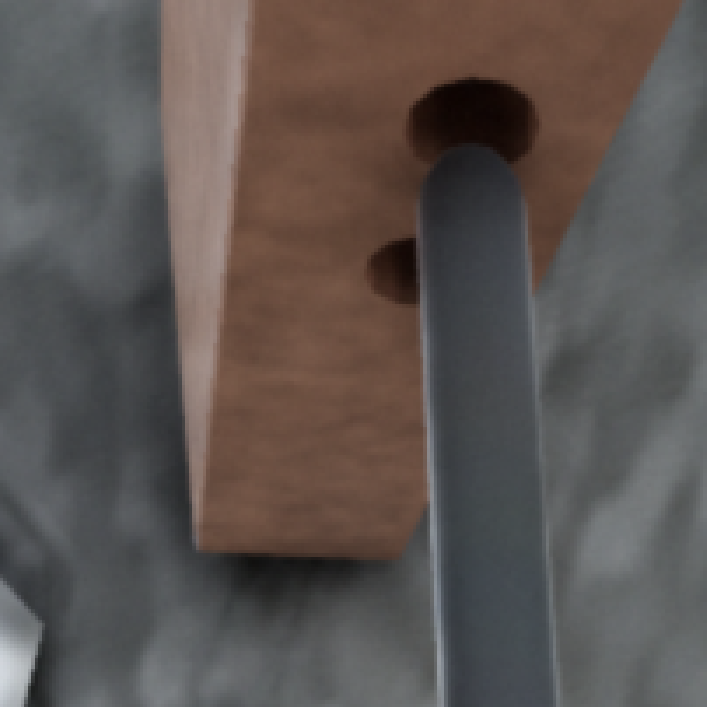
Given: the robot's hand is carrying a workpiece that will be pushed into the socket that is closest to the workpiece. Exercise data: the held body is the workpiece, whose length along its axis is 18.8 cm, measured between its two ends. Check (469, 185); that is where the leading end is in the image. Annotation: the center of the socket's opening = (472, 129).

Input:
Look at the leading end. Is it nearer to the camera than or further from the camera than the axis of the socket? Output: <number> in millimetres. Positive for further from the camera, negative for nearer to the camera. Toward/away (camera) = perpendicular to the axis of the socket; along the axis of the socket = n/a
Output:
3
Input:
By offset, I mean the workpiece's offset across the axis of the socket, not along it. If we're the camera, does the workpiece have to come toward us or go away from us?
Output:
toward us
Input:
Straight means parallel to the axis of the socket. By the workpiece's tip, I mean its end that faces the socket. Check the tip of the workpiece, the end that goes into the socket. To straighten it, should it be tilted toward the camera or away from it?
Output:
Toward the camera
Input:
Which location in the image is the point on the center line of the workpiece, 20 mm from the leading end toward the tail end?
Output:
(484, 440)
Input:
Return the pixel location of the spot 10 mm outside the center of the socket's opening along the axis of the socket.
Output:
(481, 289)
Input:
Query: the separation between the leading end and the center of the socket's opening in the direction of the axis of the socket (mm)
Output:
2
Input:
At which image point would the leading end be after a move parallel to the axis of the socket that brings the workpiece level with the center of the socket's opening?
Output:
(468, 160)
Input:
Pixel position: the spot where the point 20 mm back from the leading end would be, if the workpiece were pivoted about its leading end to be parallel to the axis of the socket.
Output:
(486, 489)
